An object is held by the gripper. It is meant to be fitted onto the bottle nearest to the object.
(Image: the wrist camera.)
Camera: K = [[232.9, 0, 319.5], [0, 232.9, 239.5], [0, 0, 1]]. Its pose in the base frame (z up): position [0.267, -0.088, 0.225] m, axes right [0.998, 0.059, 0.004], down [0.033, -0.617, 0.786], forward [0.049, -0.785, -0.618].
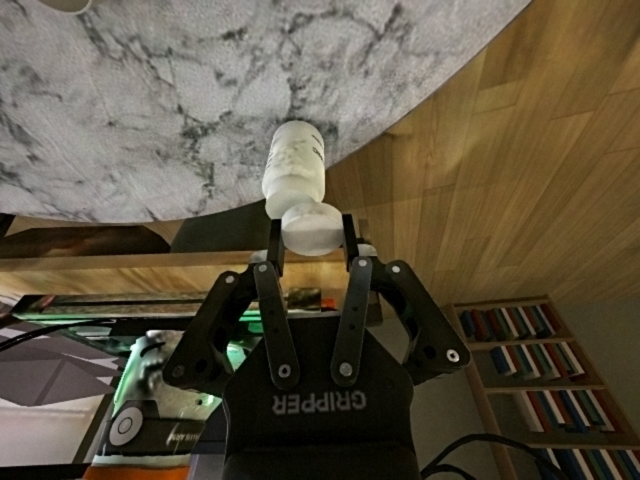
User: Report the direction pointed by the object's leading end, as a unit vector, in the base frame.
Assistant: [-0.02, -0.01, -1.00]
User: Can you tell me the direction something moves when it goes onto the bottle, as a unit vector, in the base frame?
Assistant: [0.00, 0.00, -1.00]
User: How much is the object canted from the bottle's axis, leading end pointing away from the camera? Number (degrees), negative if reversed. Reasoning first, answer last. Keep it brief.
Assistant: If it were straight, the object would be seen about 48° from end-on
It's seen about 48° from end-on
Its rear end leans 48 - 48 = 0°
Answer: 0
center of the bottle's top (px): (292, 210)
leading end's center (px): (312, 224)
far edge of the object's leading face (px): (310, 243)
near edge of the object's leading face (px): (315, 201)
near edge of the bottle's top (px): (292, 189)
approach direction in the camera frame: [0.00, -0.79, 0.62]
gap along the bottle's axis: 12.6 mm
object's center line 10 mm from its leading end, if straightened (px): (312, 235)
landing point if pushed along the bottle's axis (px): (313, 212)
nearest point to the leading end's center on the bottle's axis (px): (290, 222)
